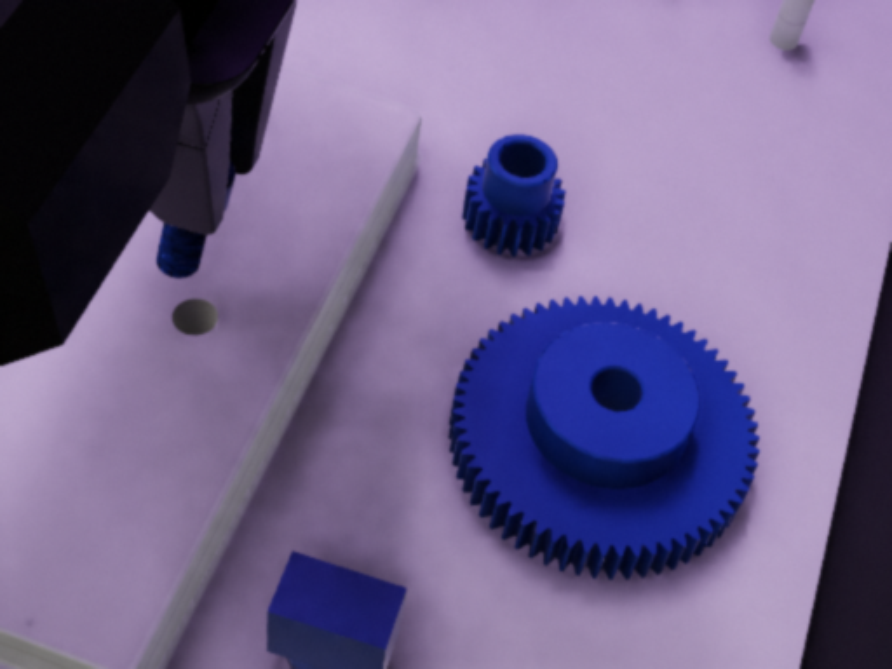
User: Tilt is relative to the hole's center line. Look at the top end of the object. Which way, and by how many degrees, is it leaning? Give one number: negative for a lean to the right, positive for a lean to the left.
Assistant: -9.8°
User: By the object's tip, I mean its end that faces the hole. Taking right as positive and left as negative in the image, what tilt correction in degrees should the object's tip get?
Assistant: 9.8°
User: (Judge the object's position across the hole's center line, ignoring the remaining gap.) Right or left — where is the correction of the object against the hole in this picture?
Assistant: Right
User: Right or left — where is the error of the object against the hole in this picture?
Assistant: Left
